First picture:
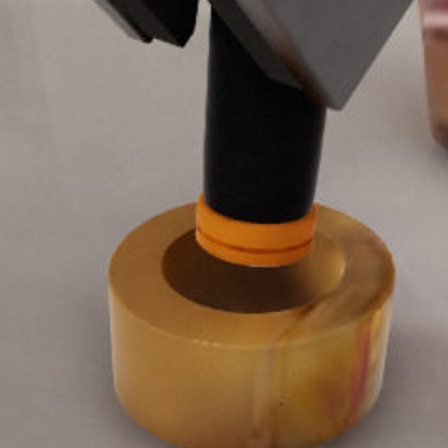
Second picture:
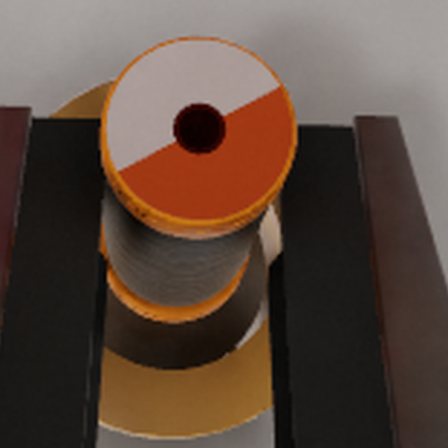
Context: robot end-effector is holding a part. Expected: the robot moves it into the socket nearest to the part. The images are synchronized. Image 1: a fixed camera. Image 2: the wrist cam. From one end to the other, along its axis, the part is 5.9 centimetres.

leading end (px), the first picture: (254, 241)
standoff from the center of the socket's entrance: 3.8 mm
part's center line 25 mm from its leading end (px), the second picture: (182, 206)
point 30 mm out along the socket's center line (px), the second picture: (184, 226)
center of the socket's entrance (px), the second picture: (169, 252)
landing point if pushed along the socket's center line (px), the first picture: (253, 263)
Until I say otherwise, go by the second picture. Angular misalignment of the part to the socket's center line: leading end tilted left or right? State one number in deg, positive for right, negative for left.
1
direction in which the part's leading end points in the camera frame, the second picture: [-0.05, 0.21, 0.98]
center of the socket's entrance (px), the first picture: (252, 262)
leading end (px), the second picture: (173, 249)
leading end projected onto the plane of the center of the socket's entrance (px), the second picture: (171, 252)
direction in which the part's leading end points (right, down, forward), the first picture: [-0.09, 0.83, 0.55]
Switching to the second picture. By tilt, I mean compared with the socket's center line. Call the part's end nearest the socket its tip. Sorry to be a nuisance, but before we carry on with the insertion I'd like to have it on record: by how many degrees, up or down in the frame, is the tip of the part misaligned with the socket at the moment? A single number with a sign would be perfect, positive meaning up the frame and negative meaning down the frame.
-5°
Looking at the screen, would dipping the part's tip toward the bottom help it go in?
No
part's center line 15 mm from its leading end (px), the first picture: (263, 144)
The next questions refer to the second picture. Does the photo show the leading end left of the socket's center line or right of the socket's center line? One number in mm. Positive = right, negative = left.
0.3
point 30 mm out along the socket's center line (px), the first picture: (257, 68)
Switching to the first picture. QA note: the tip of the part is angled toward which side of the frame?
Left
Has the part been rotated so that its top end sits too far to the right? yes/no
yes
